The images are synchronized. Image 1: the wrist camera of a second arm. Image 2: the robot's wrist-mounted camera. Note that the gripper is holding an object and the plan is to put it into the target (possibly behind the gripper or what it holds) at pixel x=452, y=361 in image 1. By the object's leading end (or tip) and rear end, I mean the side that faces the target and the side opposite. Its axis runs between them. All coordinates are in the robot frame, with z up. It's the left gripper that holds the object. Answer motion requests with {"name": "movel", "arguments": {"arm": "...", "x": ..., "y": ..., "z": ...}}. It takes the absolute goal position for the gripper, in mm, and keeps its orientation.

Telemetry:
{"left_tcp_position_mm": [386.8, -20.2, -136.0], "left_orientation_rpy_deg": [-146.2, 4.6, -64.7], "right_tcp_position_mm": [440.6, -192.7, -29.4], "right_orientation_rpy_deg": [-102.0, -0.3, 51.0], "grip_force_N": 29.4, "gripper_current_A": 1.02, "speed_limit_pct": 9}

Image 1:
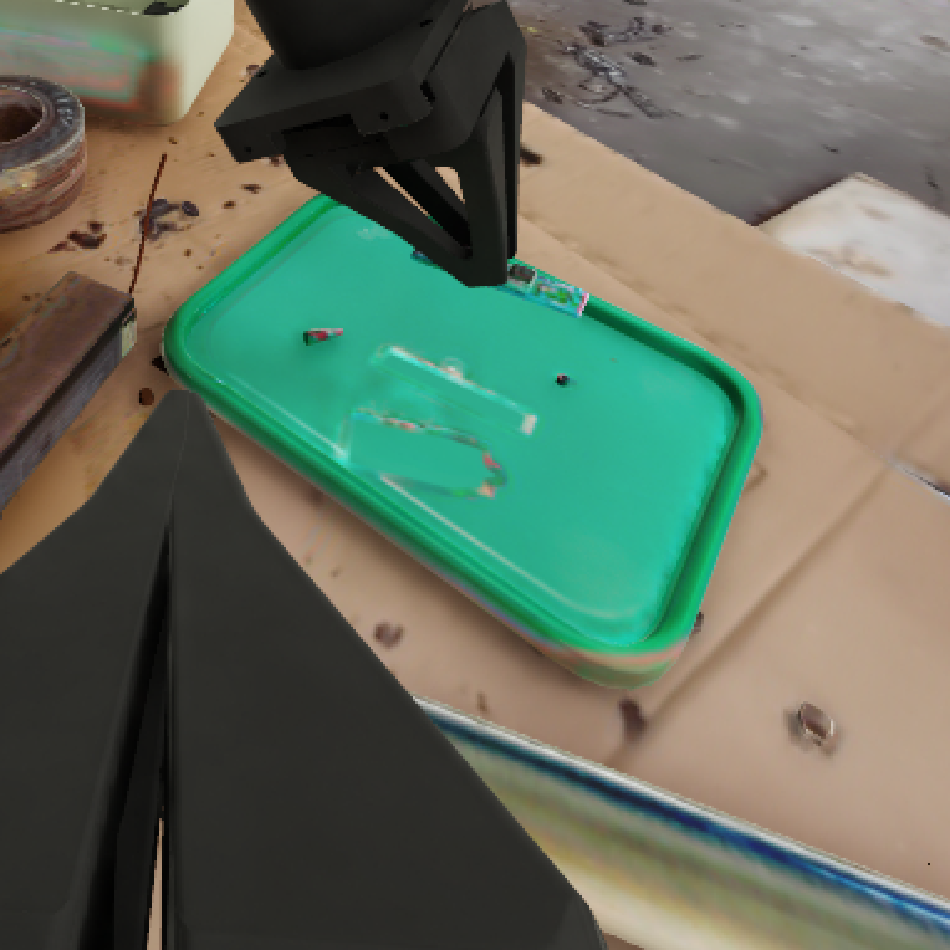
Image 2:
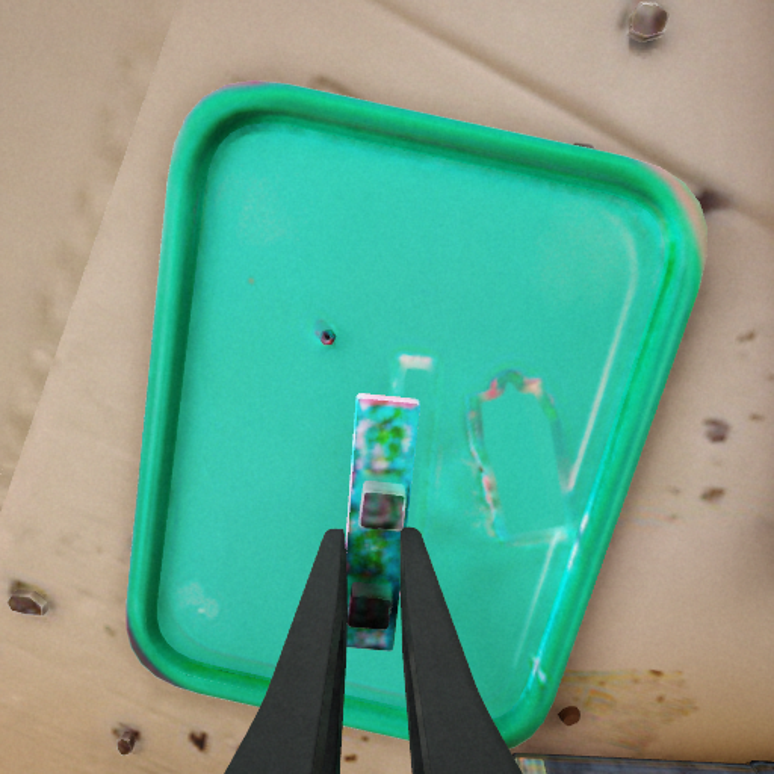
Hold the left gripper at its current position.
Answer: {"name": "movel", "arguments": {"arm": "left", "x": 386.8, "y": -20.2, "z": -136.0}}
